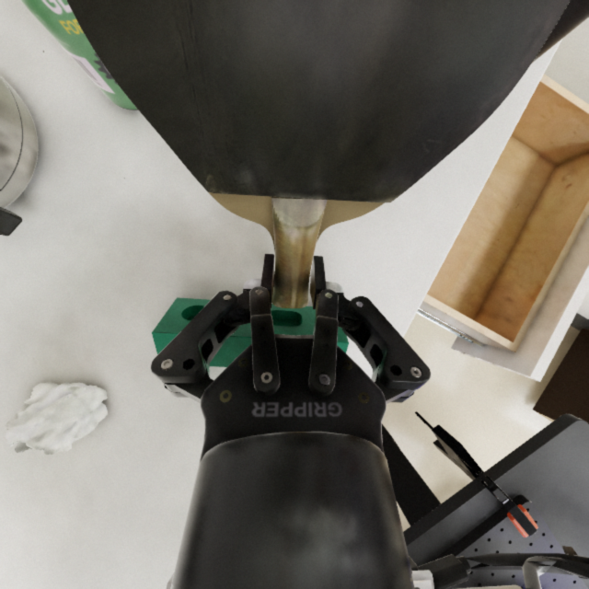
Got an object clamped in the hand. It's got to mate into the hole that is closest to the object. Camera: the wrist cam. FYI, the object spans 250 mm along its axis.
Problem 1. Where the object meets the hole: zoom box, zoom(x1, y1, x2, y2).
zoom(190, 150, 430, 390)
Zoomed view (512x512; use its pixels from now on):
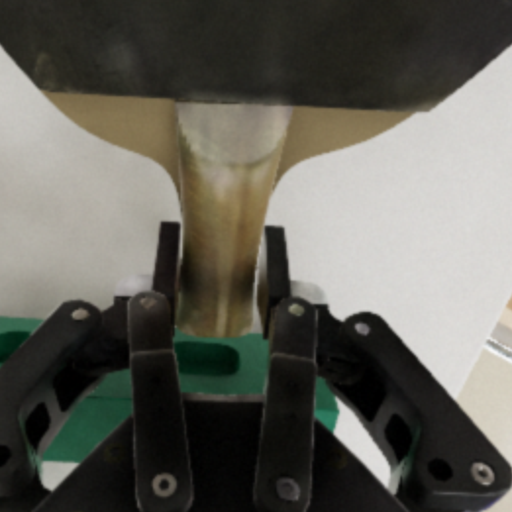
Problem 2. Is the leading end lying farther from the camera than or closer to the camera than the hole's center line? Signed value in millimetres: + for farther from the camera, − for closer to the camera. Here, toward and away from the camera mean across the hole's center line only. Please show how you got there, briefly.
Leading end at (212,317), hole at (200,357)
Gap along the axis ≈ 20.7 mm
Pushed straight in, it lands at (208,357)
Its miss has a component of 0.8 px farther from the camera
Scale that way ≈ 1.41 px/mm
Offset = 0.8 / 1.41 = 0.6 mm
Answer: 0.6
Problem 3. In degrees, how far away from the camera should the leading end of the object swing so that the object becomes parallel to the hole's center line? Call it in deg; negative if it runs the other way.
-23
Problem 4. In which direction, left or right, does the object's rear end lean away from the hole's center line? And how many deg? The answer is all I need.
0 degrees
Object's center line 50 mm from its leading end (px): (222,232)
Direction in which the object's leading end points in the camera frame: [-0.08, 0.58, 0.81]
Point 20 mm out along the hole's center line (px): (204,318)
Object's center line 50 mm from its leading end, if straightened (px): (225,199)
